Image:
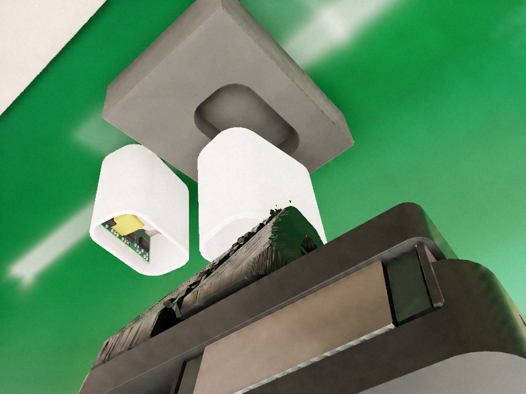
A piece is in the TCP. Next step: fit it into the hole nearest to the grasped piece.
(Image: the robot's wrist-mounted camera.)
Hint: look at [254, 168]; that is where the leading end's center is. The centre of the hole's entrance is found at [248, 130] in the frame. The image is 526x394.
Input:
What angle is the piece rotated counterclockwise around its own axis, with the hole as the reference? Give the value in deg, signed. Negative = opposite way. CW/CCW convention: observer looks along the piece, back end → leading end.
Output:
7

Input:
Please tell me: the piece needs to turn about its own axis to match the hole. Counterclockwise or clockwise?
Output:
Clockwise

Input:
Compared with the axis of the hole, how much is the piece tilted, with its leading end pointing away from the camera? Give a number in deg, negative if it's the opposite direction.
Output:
0

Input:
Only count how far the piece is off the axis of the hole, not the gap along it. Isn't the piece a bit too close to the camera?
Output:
No

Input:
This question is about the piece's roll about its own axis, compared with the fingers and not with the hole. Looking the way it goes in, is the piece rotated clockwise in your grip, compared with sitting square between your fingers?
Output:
No
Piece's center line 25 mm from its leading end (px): [262, 216]
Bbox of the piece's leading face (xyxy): [197, 126, 307, 204]
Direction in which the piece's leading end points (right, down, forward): [-0.11, -0.72, 0.69]
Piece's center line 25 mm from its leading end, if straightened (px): [262, 216]
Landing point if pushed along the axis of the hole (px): [251, 142]
